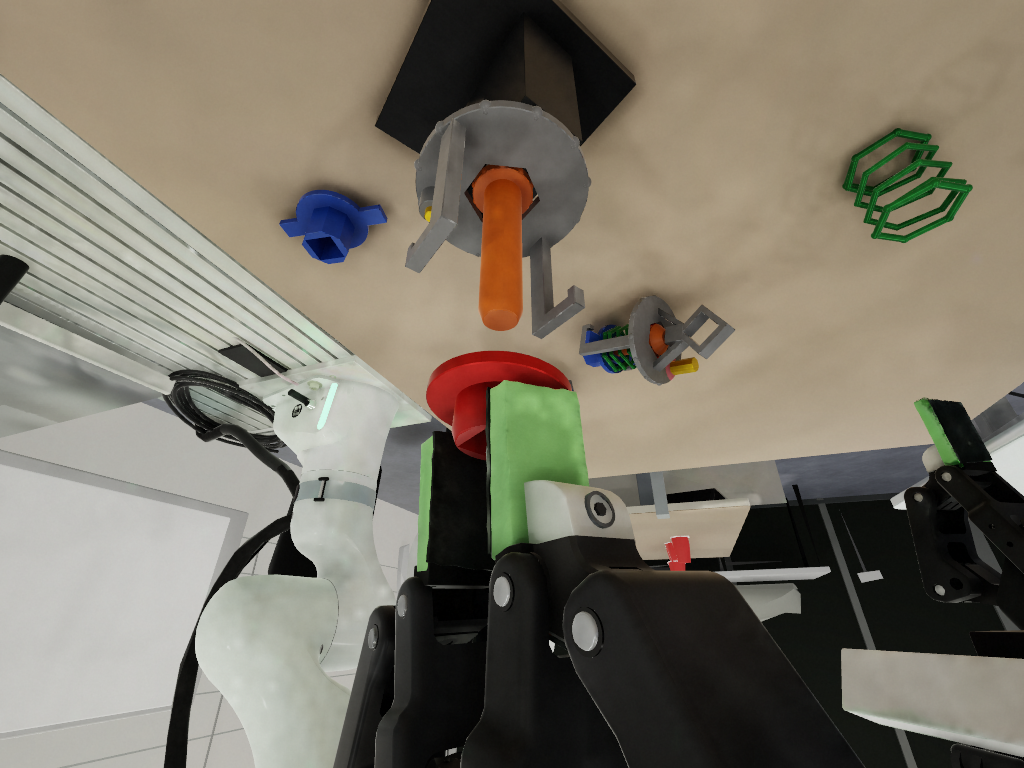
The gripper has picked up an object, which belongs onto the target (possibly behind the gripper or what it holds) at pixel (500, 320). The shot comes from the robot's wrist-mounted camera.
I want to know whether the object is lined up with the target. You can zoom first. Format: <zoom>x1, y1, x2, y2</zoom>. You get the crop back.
<zoom>390, 240, 630, 480</zoom>
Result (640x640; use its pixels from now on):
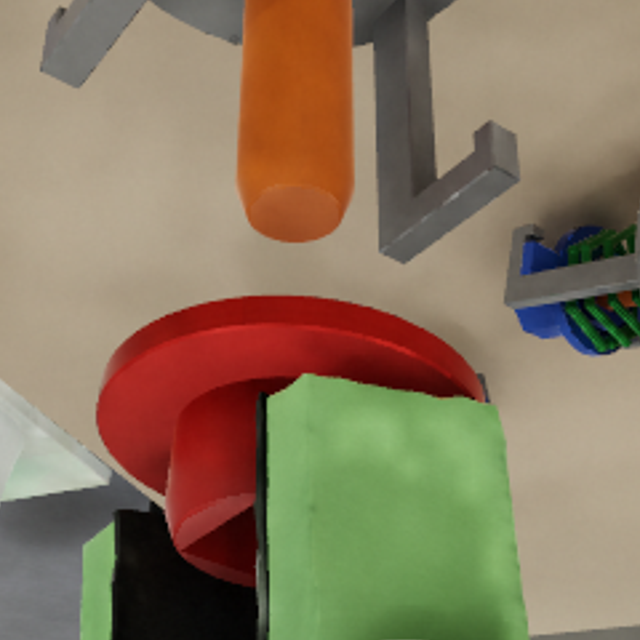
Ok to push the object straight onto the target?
Not yet. Tilt the object's rear end 2.3° to the right and 4.1° away from the viewer, pivoting on its leading end. Then slide it straight on.
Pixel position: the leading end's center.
[293, 408]
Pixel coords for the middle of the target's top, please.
[293, 215]
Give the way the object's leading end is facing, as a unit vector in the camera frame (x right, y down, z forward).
[0.04, -0.83, 0.55]
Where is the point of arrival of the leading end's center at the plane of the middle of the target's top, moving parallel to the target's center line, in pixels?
[296, 216]
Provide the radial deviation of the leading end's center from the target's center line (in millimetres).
0
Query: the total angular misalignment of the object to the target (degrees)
4.7
